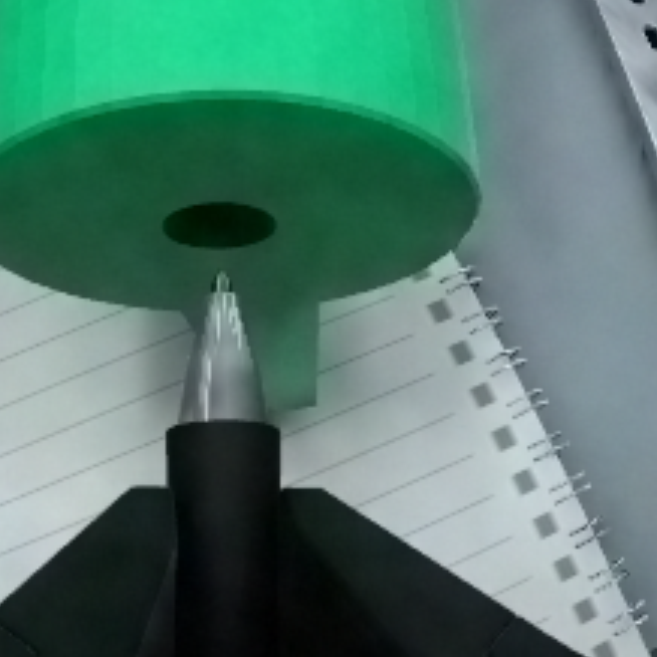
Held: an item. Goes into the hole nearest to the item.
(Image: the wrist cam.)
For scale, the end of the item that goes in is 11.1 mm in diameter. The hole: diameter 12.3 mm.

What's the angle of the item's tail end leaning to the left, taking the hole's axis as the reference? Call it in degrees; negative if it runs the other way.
+0.2

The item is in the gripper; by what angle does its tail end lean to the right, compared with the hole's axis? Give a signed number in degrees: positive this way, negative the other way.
-0.2

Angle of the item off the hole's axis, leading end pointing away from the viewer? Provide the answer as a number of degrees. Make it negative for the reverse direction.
-0.9

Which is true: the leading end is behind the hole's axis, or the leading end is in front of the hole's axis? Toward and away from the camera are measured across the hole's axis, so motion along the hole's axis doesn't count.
In front

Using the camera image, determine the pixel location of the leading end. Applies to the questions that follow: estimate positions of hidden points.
(221, 269)

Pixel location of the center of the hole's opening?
(219, 226)

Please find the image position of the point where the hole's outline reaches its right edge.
(276, 226)

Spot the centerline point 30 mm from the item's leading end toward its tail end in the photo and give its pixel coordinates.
(223, 569)

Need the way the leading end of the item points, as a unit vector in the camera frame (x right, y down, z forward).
[0.01, -0.97, 0.25]

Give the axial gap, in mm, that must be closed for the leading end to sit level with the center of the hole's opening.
7 mm

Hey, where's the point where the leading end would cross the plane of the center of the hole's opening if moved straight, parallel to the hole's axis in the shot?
(220, 209)
